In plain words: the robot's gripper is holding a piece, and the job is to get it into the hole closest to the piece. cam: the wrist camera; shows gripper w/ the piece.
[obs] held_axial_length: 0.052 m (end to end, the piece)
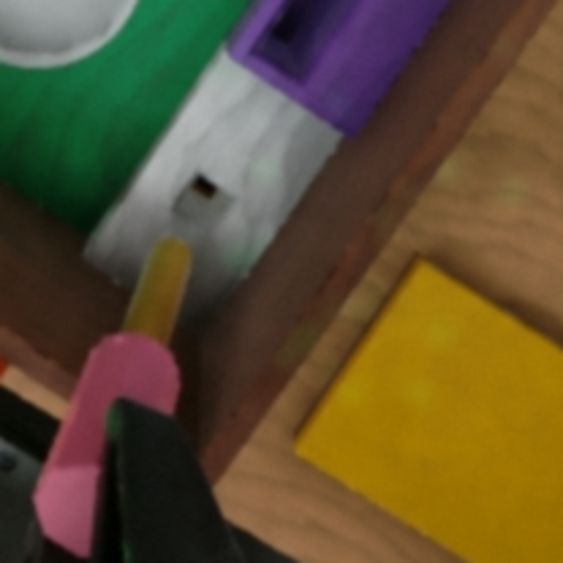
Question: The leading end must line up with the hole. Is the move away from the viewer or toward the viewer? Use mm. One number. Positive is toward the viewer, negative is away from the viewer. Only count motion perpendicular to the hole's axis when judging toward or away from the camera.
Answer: -0.6
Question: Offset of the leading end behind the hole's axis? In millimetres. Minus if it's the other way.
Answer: -0.6
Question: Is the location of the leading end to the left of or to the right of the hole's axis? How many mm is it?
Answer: Left, 4.5 mm
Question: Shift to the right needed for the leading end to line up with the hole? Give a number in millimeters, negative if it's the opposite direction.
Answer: 4.5
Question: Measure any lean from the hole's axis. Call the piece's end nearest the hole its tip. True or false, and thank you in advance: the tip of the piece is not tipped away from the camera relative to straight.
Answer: True
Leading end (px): (174, 246)
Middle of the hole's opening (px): (204, 204)
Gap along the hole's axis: 21.9 mm
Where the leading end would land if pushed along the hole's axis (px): (178, 199)
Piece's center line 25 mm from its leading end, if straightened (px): (168, 319)
